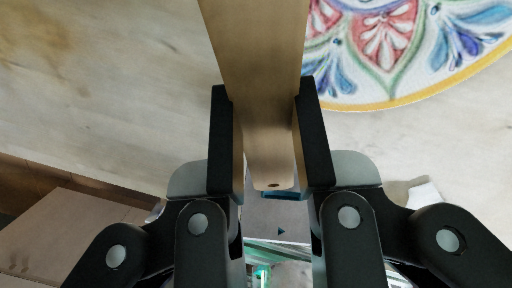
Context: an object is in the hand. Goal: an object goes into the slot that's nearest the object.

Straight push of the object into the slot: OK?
Not yet. Roll the object 8° clockwise, as seen from its back end. Shift the object 6.6 mm right and 4.6 mm toward the bottom of the picture. Then slide it straight in.
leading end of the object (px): (273, 186)
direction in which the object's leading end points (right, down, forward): [0.09, 0.46, 0.88]
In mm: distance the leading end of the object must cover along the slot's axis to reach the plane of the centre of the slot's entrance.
Hard to tell when looking along the axis: roughly 0 to 12 mm. A side view would settle it.
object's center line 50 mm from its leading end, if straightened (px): (273, 163)
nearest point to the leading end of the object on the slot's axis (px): (282, 192)
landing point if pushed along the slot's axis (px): (273, 189)
